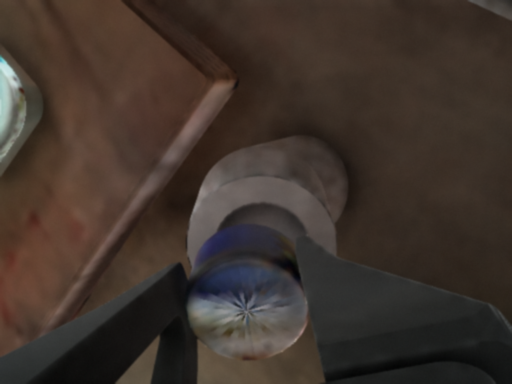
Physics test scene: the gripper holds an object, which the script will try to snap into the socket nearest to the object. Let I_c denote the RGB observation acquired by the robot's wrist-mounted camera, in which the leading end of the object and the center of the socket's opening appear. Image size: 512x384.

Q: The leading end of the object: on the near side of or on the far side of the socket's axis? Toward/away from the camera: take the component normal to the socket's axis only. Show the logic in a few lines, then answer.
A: Leading end at (249, 276), socket at (261, 246)
Gap along the axis ≈ 33.3 mm
Pushed straight in, it lands at (252, 224)
Its miss has a component of 22.2 px to the near side
Scale that way ≈ 2.8 px/mm
Offset = 22.2 / 2.8 = 7.9 mm
Answer: near side
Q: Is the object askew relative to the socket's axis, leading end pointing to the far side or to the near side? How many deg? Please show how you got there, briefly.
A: If it were straight, the object would be seen about 30° from end-on
It's seen about 30° from end-on
Its rear end leans 30 - 30 = 0°
Answer: 0 degrees
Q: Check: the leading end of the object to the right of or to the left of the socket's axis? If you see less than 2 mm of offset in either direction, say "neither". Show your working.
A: Leading end at (249, 276), socket at (261, 246)
Gap along the axis ≈ 33.3 mm
Pushed straight in, it lands at (252, 224)
Its miss has a component of 10.0 px left
Scale that way ≈ 3.09 px/mm
Offset = 10.0 / 3.09 = 3.2 mm
Answer: left
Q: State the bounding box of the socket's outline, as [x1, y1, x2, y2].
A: [213, 202, 309, 288]
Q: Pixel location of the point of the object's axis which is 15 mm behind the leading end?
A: (247, 308)
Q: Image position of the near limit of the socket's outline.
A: (263, 202)
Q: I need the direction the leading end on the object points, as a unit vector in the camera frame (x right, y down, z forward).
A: [0.02, -0.35, 0.94]
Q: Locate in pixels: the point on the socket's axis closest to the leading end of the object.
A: (260, 302)
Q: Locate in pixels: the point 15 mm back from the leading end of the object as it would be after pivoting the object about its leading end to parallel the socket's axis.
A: (247, 308)
